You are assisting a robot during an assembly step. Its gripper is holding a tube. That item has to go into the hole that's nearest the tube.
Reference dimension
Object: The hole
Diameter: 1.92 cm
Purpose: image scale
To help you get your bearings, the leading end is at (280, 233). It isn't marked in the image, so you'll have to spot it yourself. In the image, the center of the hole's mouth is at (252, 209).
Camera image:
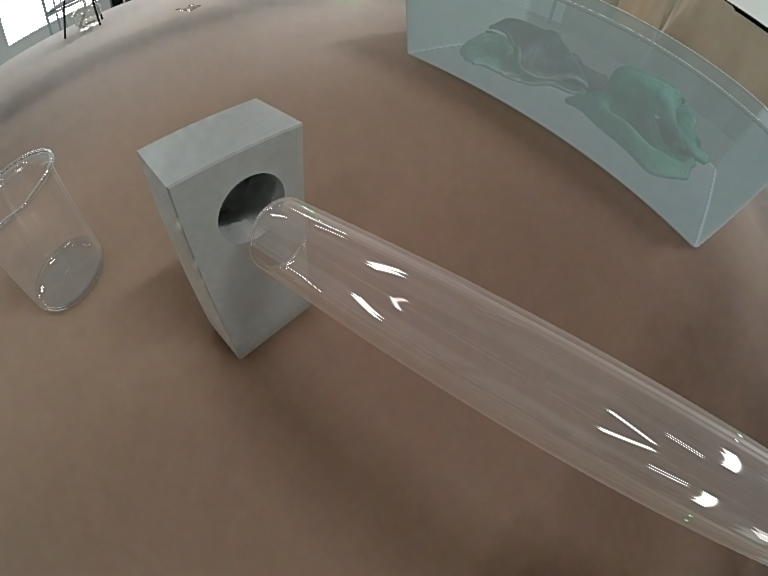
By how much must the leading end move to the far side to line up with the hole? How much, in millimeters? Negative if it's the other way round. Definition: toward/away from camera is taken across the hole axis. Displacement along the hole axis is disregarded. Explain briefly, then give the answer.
Leading end at (280, 233), hole at (252, 209)
Gap along the axis ≈ 8.8 mm
Pushed straight in, it lands at (259, 215)
Its miss has a component of 8.4 px to the far side
Scale that way ≈ 2.72 px/mm
Offset = 8.4 / 2.72 = 3.1 mm
Final answer: -3.1
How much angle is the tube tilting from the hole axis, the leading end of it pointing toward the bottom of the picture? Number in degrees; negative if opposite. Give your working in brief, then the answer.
Leading end at (280, 233)
50 mm back along its center line: (475, 345)
If it were straight, that would be at (453, 382)
The difference has a component of 39.3 px toward the top of the picture
At about 5.73 px/mm, that's 39.3 / 5.73 = 6.9 mm
Its rear end leans asin(6.9 / 50) = 8° that way, so its leading end points toward the bottom of the picture
Final answer: +8
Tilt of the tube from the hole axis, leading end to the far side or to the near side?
far side
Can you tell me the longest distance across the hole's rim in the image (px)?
81
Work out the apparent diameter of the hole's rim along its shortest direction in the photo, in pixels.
54
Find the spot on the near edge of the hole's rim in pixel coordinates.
(231, 190)
